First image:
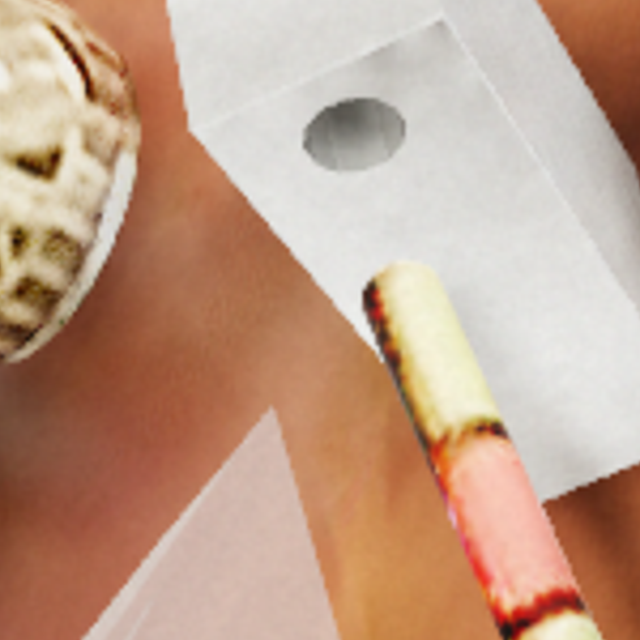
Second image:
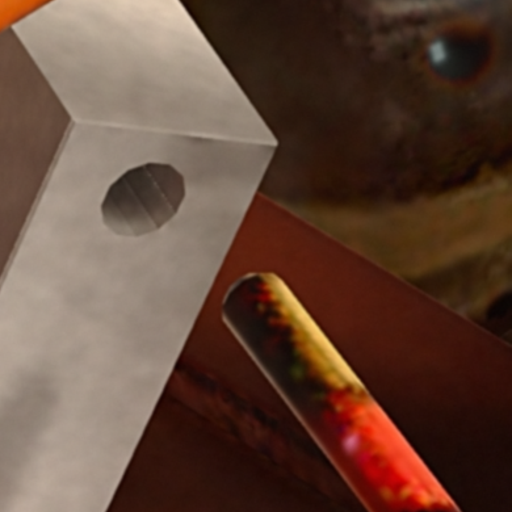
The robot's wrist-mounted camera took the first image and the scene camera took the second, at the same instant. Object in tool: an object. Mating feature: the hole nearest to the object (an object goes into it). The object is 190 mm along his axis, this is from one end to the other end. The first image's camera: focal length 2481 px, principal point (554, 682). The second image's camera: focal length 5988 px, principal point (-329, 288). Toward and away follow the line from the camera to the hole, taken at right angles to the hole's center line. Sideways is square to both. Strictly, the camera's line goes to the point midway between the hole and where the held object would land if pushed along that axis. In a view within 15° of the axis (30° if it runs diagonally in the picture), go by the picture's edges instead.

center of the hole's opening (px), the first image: (354, 135)
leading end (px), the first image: (394, 279)
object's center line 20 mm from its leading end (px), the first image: (472, 457)
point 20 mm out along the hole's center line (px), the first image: (392, 304)
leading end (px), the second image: (245, 291)
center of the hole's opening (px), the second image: (143, 199)
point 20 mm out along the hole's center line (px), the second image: (218, 313)
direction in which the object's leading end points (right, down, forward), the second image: [-0.43, -0.64, 0.64]
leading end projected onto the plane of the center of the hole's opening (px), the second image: (168, 176)
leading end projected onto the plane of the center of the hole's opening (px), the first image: (355, 107)

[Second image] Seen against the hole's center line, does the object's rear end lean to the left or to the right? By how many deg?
3° right

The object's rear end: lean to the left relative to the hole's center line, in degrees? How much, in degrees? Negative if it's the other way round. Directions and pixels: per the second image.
-3

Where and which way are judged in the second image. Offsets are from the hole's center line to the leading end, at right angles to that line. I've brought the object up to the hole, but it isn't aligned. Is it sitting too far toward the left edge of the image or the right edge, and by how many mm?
The right edge, 3.5 mm

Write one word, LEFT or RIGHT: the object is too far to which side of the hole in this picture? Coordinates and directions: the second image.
RIGHT

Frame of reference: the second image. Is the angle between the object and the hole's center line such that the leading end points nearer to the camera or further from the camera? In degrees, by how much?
8° nearer

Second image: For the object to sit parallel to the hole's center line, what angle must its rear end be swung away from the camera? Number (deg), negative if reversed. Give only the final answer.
-8
